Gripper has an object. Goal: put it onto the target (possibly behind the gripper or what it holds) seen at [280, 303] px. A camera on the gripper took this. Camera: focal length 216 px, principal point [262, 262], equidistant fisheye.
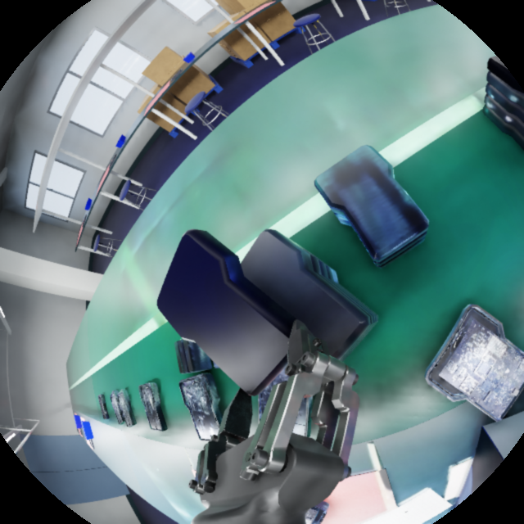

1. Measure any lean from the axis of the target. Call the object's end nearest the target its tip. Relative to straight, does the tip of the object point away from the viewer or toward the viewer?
away

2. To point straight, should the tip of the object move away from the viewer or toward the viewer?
toward

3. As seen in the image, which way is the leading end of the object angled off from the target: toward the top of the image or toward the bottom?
top

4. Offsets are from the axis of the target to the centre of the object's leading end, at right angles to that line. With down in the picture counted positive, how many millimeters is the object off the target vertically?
12.3 mm

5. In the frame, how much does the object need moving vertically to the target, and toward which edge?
12.3 mm, toward the top edge

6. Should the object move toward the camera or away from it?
toward
